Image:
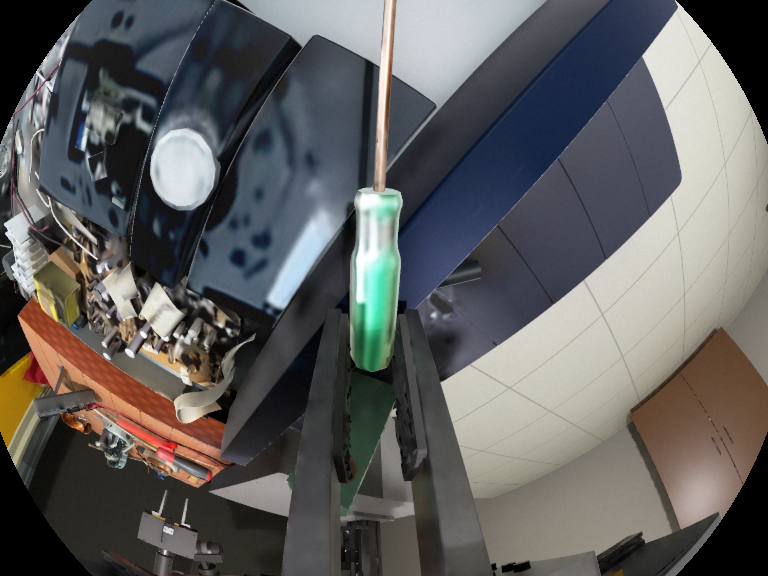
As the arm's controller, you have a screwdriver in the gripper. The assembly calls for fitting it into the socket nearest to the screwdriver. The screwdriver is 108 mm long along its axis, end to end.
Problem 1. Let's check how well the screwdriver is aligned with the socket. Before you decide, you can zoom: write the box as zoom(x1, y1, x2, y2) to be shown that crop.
zoom(180, 230, 500, 550)
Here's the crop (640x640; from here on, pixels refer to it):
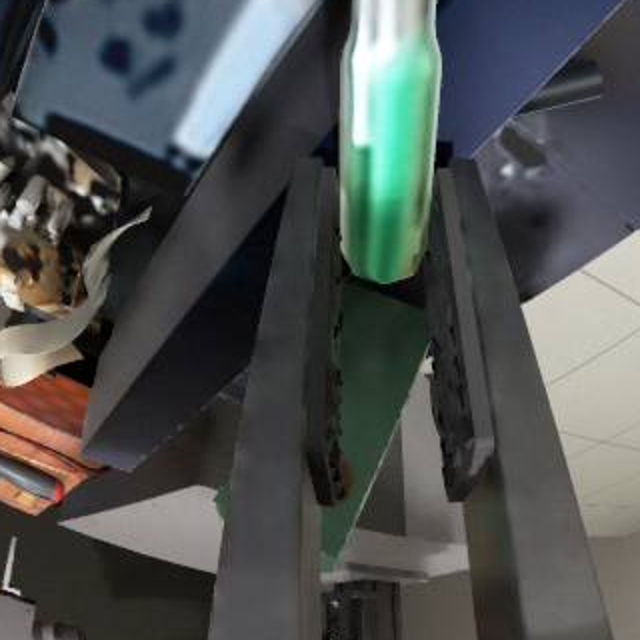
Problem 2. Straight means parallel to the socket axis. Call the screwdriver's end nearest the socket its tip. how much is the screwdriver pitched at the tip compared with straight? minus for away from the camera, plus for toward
+3°
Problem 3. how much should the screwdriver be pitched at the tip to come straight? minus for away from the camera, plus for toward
-3°
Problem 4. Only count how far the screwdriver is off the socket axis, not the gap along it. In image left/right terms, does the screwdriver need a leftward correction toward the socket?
Yes
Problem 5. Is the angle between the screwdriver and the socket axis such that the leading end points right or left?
right
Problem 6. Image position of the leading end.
(383, 259)
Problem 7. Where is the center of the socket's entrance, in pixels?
(322, 478)
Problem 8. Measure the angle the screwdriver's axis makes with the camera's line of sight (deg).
45°
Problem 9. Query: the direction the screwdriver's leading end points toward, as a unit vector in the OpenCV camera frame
[-0.05, 0.86, 0.50]
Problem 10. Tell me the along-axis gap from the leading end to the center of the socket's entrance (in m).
0.1125 m
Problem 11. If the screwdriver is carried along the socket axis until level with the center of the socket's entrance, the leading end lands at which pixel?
(341, 479)
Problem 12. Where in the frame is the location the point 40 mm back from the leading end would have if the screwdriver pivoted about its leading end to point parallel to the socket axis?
(423, 44)
